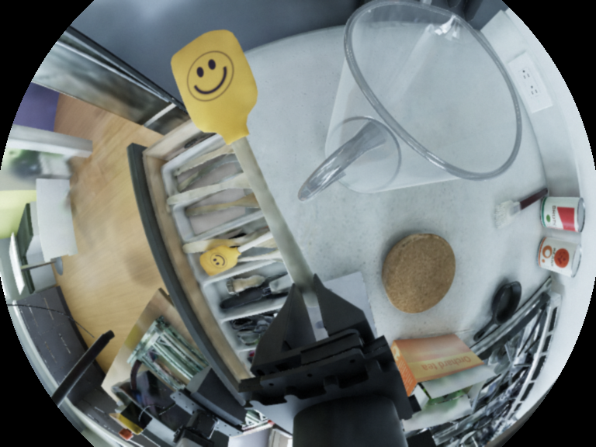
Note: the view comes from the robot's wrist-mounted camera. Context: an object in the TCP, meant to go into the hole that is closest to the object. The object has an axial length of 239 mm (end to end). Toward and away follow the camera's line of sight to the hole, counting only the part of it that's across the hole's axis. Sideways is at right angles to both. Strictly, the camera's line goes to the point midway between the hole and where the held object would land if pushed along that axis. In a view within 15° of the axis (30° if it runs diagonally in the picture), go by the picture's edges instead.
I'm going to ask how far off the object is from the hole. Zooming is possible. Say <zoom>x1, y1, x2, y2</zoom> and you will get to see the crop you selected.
<zoom>250, 240, 370, 360</zoom>
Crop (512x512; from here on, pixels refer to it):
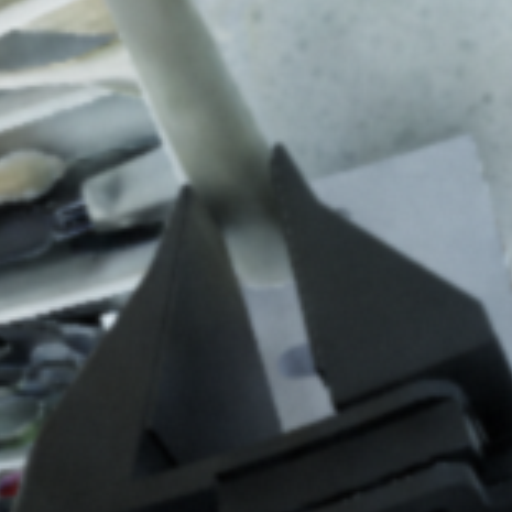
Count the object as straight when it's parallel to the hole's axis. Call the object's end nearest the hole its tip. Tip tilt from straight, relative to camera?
6° toward the camera.
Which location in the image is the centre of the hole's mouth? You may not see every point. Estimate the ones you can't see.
[321, 356]
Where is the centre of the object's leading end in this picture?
[287, 277]
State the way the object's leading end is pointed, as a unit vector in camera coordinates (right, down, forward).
[0.38, 0.86, 0.34]
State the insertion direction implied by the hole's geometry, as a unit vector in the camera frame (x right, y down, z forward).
[0.39, 0.80, 0.45]
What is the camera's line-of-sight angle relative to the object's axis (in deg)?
47°
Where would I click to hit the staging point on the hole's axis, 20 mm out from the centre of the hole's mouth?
[294, 313]
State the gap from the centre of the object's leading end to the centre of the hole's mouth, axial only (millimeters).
34 mm
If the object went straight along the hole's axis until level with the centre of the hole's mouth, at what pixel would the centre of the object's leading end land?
[333, 354]
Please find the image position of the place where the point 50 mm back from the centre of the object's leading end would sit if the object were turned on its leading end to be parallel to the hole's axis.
[191, 116]
